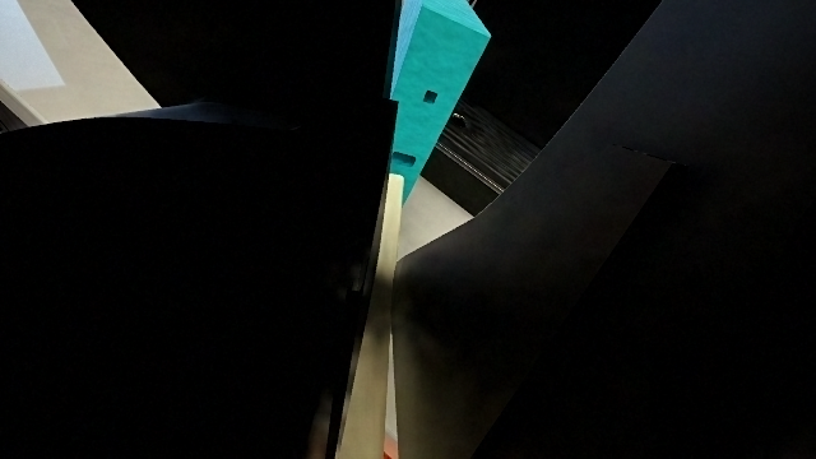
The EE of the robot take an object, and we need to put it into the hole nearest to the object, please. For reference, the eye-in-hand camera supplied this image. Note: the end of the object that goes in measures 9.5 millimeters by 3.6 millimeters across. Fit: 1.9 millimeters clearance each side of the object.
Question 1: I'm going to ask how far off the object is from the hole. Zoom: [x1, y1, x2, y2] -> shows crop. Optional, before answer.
[330, 100, 460, 230]
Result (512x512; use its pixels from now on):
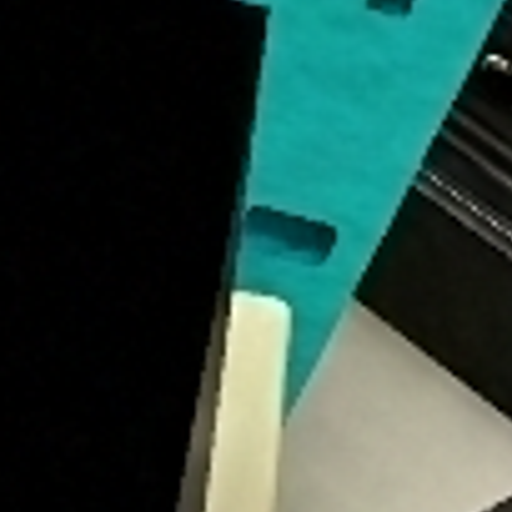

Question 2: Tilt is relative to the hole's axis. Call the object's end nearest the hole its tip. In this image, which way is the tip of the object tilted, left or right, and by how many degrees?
Right, 6.4 degrees

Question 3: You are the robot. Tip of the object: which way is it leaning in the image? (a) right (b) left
a

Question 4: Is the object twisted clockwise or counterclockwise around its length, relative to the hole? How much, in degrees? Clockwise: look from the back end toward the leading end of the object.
9.8° counterclockwise

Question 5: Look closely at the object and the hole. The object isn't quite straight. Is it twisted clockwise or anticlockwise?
anticlockwise
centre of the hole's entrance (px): (287, 237)
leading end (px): (255, 300)
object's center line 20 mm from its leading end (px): (242, 415)
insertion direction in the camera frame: [-0.06, -0.79, 0.61]
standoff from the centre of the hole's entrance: 12.9 mm
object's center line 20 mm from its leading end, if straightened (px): (260, 413)
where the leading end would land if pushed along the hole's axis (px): (252, 238)
